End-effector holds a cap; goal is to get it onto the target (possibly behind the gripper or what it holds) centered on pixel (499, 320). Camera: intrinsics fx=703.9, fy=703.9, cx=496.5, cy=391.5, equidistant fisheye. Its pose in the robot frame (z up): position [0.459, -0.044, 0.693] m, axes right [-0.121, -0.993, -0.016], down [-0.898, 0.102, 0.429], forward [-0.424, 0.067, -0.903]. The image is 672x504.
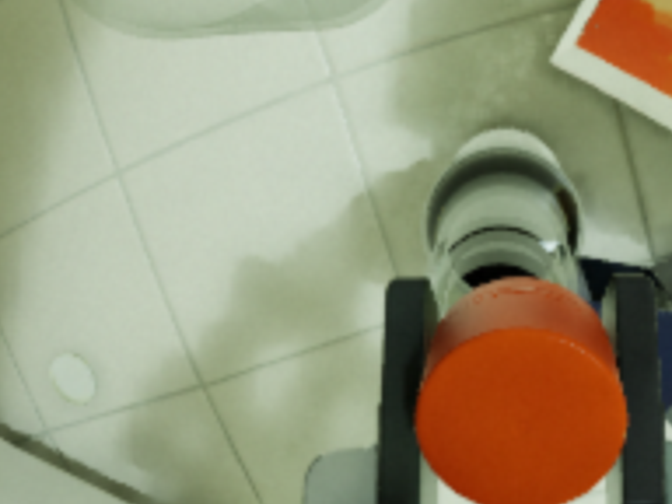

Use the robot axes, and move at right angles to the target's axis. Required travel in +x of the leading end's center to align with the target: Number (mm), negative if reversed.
5.8
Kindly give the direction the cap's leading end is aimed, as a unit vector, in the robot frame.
[0.03, -0.02, -1.00]
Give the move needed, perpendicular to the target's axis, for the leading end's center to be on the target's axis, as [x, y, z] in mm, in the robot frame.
[5.8, 3.1, 0.0]
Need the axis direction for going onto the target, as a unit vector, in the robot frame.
[0.00, 0.00, -1.00]
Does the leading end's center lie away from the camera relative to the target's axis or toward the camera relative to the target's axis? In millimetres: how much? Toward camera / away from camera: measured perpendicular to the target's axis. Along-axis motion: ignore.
5.4 mm away
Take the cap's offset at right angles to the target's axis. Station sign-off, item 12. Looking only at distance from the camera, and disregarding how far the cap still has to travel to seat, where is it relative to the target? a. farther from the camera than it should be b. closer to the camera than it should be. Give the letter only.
a
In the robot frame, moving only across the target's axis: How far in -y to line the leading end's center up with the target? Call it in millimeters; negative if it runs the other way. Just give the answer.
-3.1
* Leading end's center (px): (520, 364)
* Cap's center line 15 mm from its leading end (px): (520, 404)
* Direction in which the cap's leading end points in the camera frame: [0.03, -0.46, 0.89]
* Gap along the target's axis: 7.5 mm
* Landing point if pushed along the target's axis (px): (520, 347)
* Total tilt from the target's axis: 2°
